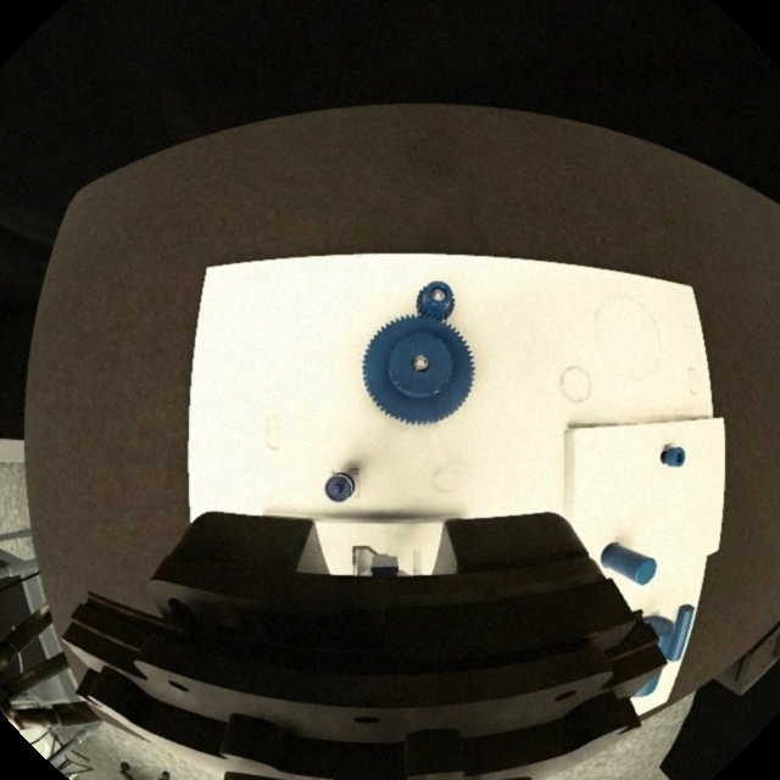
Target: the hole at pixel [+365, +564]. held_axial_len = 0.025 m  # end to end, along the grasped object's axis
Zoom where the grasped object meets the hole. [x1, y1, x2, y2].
[350, 490, 480, 620]
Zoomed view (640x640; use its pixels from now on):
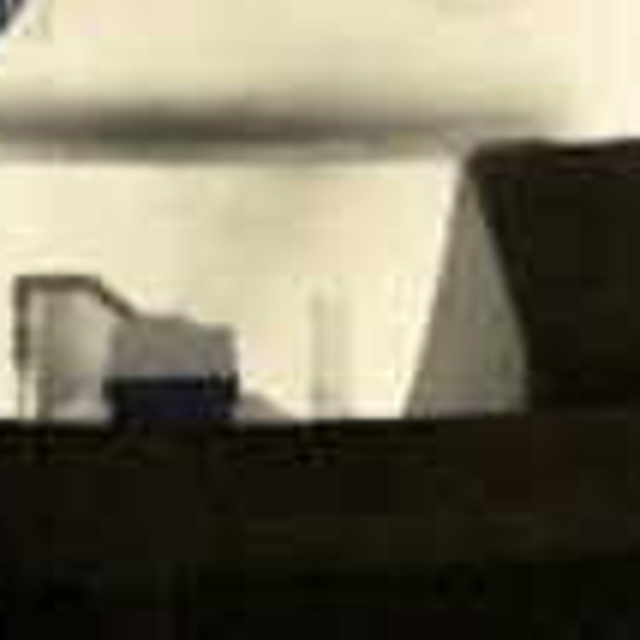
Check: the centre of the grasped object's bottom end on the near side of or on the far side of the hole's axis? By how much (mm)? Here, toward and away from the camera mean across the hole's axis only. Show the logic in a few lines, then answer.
Leading end at (174, 391), hole at (76, 365)
Gap along the axis ≈ 17.6 mm
Pushed straight in, it lands at (177, 335)
Its miss has a component of 42.4 px to the near side
Scale that way ≈ 8.11 px/mm
Offset = 42.4 / 8.11 = 5.2 mm
So: near side, 5.2 mm
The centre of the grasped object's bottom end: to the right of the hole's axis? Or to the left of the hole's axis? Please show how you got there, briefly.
Leading end at (174, 391), hole at (76, 365)
Gap along the axis ≈ 17.6 mm
Pushed straight in, it lands at (177, 335)
Its miss has a component of 96.2 px right
Scale that way ≈ 9.0 px/mm
Offset = 96.2 / 9.0 = 10.7 mm
So: right
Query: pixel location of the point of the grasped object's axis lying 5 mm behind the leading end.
(174, 407)
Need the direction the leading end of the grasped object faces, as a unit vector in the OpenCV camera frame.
[-0.01, 0.17, 0.99]
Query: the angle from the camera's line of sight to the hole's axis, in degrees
21 deg
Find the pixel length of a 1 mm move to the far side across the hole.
8.0
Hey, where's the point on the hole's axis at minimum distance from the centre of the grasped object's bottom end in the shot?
(63, 423)
